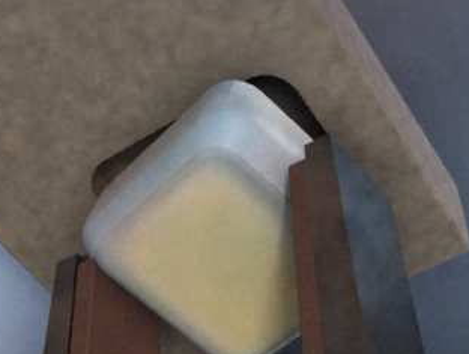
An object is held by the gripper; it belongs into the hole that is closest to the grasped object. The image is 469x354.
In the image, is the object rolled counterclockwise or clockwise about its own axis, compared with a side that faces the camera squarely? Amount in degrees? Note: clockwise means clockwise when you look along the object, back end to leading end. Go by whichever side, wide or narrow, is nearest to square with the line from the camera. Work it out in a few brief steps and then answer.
Across its leading end, its midline runs from (156, 136) to (324, 282)
Square to the camera, that would run from (133, 176) to (353, 247)
So it's rolled about 28° clockwise
Final answer: 28° clockwise
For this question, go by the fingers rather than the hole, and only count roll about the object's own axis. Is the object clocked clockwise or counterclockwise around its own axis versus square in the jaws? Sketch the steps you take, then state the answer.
Across its leading end, its midline runs from (156, 136) to (324, 282)
Square in the fingers, that would run from (177, 121) to (303, 294)
So it's rolled about 14° counterclockwise
Final answer: Counterclockwise
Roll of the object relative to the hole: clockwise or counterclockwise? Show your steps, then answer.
Across its leading end, its midline runs from (156, 136) to (324, 282)
Matched to the hole, that would run from (178, 121) to (302, 294)
So it's rolled about 14° counterclockwise
Final answer: Counterclockwise
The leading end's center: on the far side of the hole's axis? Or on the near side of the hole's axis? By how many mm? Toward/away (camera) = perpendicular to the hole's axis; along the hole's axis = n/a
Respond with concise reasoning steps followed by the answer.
Leading end at (244, 212), hole at (241, 207)
Gap along the axis ≈ 3.7 mm
Pushed straight in, it lands at (245, 197)
Its miss has a component of 9.8 px to the near side
Scale that way ≈ 5.39 px/mm
Offset = 9.8 / 5.39 = 1.8 mm
Final answer: 1.8 mm to the near side
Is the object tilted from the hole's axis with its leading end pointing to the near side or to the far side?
Far side
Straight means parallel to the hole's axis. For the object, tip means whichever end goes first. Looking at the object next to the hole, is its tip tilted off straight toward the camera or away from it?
Its tip is tilted off away from the camera.
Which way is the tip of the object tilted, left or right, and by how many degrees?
Right, 8 degrees
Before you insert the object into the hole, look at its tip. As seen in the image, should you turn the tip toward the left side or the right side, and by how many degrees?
The left side, 8 degrees
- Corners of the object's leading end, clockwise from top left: (87, 201), (235, 62), (407, 223), (251, 335)
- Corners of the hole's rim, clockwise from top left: (75, 175), (277, 62), (398, 237), (211, 325)
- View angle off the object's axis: 36°
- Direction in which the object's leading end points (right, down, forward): [0.14, -0.57, 0.81]
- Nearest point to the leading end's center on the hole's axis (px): (240, 222)
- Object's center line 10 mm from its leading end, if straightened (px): (241, 255)
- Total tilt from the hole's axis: 8°
